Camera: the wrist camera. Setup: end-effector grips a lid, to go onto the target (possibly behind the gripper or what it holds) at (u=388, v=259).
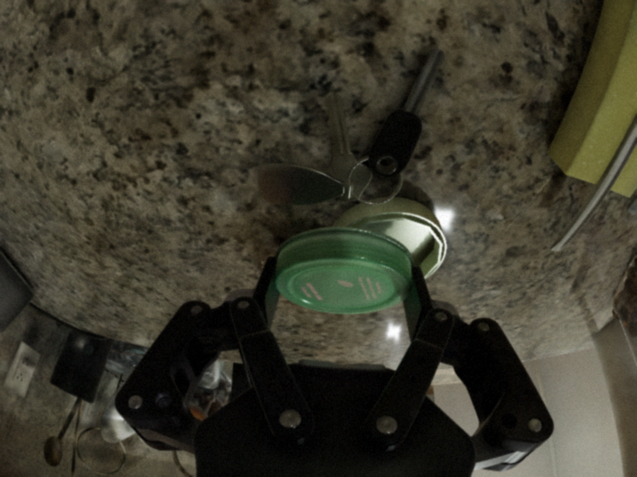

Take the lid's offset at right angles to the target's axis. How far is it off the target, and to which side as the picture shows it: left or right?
24.2 mm to the left

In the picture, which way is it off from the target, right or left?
left

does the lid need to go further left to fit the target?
no

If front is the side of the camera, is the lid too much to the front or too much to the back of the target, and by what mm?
Too much to the front, 7.2 mm.

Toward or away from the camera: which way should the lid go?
Away from the camera

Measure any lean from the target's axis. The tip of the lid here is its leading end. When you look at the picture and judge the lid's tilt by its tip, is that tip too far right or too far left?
The tip is too far right.

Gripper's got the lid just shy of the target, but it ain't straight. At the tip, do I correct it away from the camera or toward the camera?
Away
